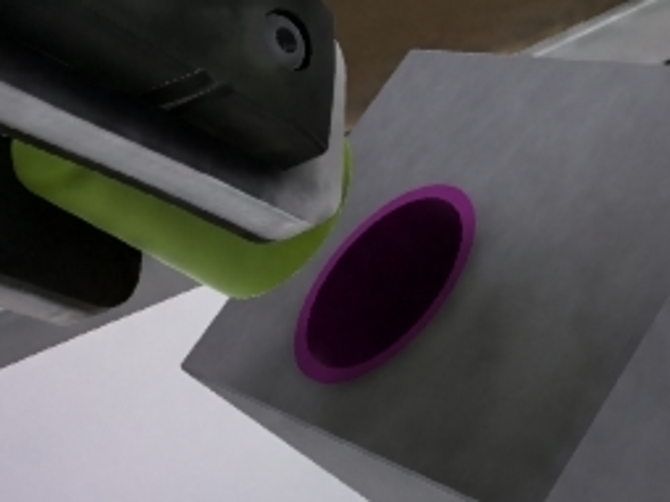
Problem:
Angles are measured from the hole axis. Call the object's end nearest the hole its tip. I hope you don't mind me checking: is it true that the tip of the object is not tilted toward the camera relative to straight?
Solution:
Yes

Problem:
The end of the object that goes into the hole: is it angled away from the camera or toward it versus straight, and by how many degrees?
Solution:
Away from the camera, 9°

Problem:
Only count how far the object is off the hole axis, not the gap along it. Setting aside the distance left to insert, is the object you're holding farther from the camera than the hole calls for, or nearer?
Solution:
Nearer

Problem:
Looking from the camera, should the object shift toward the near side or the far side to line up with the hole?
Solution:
Far side

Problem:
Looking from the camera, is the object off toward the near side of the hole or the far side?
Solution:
Near side

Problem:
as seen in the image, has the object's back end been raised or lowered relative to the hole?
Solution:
it's been lowered.

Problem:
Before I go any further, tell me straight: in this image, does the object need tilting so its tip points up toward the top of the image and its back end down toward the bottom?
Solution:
No

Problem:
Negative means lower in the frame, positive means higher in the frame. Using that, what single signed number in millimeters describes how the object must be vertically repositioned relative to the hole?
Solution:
+1.0 mm

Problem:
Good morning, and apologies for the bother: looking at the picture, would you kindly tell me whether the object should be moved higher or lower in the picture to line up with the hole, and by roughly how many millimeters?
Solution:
Higher, by 1.0 mm

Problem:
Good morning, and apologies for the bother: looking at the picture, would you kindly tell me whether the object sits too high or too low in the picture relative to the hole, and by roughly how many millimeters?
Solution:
Too low, by 1.0 mm
